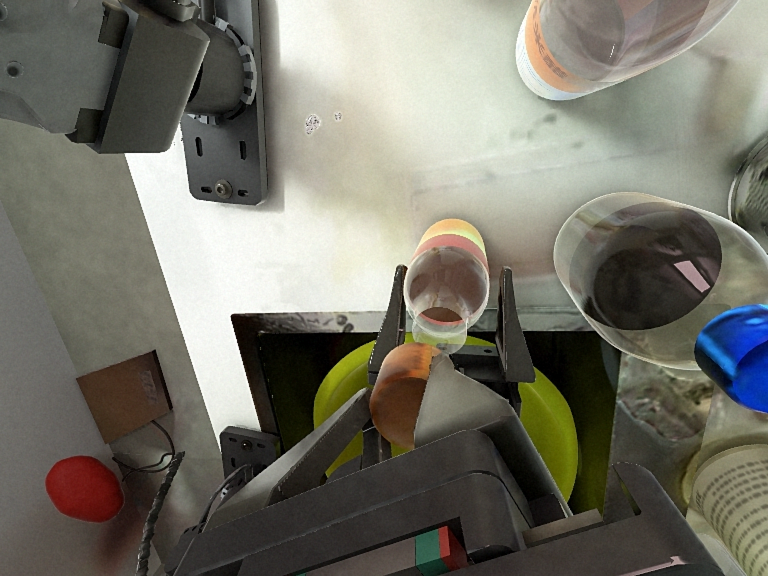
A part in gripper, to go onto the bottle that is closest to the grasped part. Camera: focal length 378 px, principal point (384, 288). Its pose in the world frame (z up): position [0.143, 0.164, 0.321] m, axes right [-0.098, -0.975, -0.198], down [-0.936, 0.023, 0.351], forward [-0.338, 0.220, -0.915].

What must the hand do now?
Swing the part's tail end 2.2° left and 8.0° to the far side, pivoting on its leading end. Move the part 6.3 mm right and 10.3 mm to the near side. Then slide it straight on.

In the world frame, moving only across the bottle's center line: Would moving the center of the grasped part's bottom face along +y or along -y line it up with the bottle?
-y

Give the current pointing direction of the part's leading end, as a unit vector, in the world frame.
[-0.13, 0.07, -0.99]

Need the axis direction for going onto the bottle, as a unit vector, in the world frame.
[0.00, 0.00, -1.00]

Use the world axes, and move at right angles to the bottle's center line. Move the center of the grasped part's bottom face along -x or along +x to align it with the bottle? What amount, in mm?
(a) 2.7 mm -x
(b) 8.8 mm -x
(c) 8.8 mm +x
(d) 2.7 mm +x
c
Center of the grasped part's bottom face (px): (417, 377)
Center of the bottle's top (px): (439, 332)
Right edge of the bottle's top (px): (466, 337)
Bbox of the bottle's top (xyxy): [411, 307, 467, 355]
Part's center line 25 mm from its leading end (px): (412, 408)
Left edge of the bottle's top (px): (412, 326)
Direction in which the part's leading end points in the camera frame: [0.14, -0.23, 0.96]
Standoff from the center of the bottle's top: 25.2 mm
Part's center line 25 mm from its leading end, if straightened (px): (408, 416)
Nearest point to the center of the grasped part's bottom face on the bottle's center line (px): (435, 359)
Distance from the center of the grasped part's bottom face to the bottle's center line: 12.0 mm
